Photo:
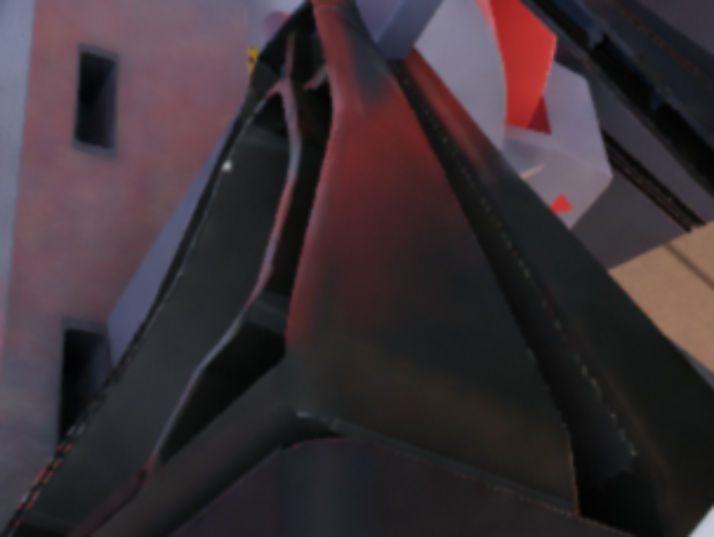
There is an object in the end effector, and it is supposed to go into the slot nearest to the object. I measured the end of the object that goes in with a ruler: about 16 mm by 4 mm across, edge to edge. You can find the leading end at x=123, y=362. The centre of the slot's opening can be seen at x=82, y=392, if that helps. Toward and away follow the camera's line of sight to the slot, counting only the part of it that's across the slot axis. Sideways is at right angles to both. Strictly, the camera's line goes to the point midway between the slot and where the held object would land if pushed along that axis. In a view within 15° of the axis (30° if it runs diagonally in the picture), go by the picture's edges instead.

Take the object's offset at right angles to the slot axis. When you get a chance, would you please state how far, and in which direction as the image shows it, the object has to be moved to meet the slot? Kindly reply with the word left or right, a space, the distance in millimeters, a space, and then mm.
left 1.8 mm
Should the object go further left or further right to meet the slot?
left
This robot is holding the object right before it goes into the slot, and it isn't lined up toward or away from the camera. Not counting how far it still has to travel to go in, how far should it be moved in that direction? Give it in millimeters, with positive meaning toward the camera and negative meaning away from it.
+3.6 mm
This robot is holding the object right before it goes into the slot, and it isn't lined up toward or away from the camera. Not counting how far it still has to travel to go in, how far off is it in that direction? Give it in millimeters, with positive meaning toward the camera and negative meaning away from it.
-3.6 mm
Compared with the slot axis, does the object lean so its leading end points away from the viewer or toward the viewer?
toward
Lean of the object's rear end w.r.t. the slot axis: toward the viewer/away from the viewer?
away
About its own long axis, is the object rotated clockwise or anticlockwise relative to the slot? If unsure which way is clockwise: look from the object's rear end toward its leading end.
clockwise
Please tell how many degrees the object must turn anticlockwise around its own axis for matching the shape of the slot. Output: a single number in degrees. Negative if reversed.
3.6
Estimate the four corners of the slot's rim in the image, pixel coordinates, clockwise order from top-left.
x=64, y=326, x=106, y=335, x=102, y=462, x=57, y=454
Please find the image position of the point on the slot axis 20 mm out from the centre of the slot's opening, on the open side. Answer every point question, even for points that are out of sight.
x=145, y=306
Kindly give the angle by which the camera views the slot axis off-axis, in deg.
34.7
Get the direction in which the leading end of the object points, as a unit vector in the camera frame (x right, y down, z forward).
[-0.53, 0.78, 0.33]
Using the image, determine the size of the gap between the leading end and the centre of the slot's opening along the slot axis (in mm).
4.8
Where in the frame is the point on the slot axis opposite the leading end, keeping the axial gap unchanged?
x=96, y=373
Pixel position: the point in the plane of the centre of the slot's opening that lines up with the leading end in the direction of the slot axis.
x=109, y=381
